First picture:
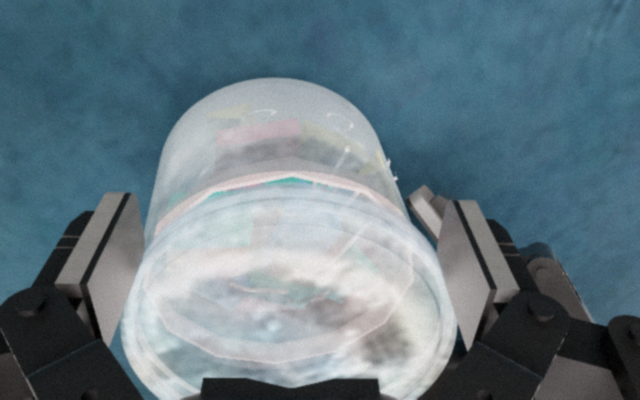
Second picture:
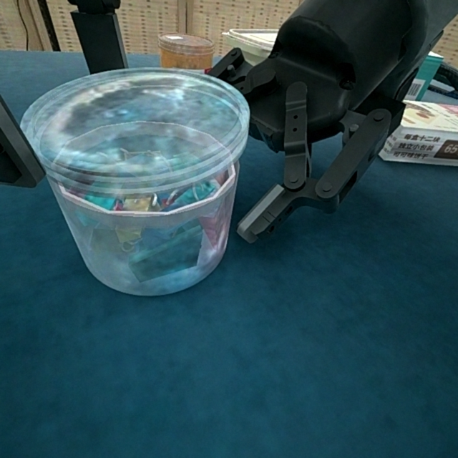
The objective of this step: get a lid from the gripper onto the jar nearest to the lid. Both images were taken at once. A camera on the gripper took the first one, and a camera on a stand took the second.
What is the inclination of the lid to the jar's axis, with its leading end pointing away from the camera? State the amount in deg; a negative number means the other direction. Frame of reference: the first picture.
5
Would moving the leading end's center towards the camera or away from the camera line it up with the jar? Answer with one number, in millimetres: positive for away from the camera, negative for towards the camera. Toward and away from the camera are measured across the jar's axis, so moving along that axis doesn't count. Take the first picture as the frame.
0.5
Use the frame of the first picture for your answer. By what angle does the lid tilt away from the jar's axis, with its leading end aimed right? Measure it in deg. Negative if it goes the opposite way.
5
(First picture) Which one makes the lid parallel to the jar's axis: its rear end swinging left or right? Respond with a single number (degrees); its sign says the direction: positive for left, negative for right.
-5
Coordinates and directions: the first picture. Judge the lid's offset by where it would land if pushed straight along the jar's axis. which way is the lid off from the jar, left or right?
right
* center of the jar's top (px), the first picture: (282, 284)
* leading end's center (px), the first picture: (291, 315)
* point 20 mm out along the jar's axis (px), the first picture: (287, 331)
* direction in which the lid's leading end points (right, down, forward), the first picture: [-0.03, -0.56, 0.83]
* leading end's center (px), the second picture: (147, 130)
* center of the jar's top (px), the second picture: (150, 157)
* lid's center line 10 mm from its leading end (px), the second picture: (143, 110)
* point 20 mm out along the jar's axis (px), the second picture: (146, 121)
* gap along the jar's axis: 14.4 mm
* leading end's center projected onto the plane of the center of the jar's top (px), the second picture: (150, 156)
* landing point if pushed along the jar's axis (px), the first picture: (288, 282)
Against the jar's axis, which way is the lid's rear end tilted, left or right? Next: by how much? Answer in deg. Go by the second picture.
left, 6°
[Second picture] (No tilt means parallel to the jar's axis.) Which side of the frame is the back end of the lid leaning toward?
Left
